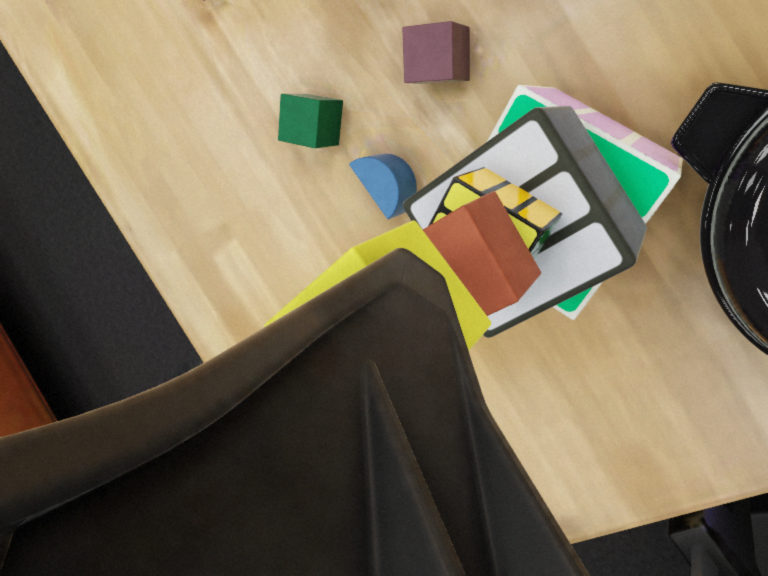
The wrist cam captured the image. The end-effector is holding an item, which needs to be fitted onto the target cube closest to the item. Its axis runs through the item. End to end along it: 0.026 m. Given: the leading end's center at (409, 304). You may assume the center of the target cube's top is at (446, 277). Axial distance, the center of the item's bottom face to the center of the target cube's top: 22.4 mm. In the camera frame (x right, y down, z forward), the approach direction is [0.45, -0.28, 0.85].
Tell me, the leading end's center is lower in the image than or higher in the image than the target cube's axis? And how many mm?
higher, 0.3 mm
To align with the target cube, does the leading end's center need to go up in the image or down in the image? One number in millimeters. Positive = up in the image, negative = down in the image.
-0.3
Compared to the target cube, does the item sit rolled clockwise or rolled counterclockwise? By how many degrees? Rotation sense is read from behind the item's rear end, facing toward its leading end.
counterclockwise, 7.7°
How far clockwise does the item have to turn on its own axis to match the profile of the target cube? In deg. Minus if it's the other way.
7.7
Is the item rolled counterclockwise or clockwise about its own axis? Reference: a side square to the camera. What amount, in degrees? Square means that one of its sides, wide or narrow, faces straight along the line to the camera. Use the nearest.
counterclockwise, 0.1°
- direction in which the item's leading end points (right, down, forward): [0.44, -0.28, 0.85]
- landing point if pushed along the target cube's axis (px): (447, 276)
